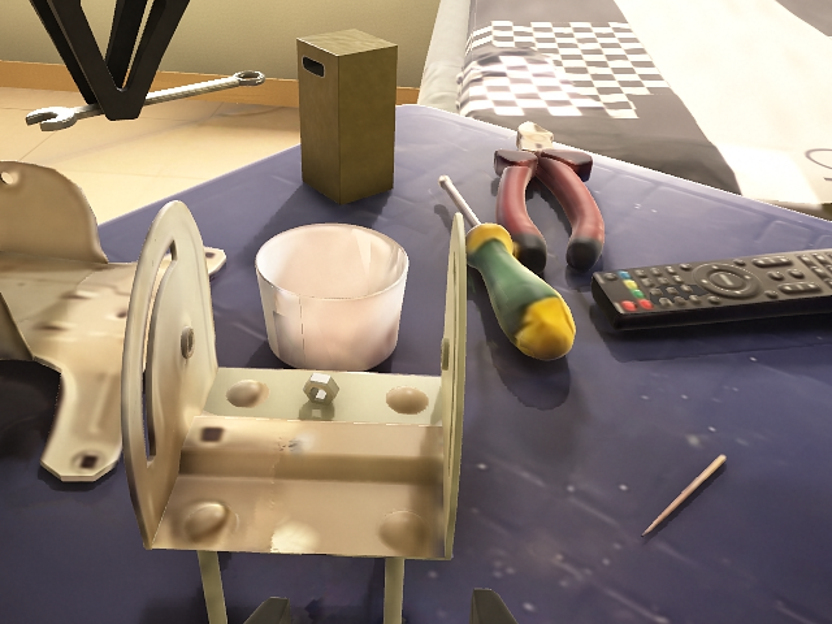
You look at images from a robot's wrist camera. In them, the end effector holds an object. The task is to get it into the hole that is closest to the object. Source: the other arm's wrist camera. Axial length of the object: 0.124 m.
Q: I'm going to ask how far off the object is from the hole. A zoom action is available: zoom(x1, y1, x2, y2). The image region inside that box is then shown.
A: zoom(160, 0, 380, 220)
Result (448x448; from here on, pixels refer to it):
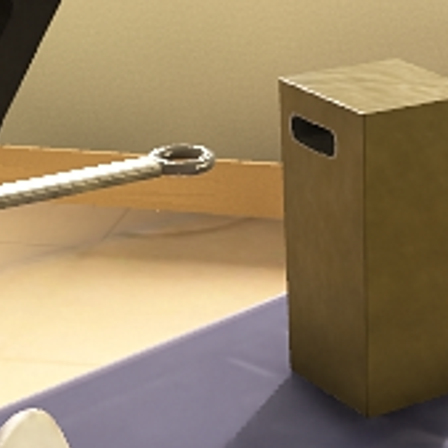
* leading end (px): [211, 154]
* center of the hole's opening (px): [313, 136]
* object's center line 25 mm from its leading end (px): [126, 171]
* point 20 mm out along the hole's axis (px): [251, 147]
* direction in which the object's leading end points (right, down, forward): [0.78, -0.34, 0.52]
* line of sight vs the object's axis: 64°
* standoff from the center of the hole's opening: 32.3 mm
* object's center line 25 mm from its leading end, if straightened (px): [127, 169]
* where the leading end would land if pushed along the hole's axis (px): [312, 135]
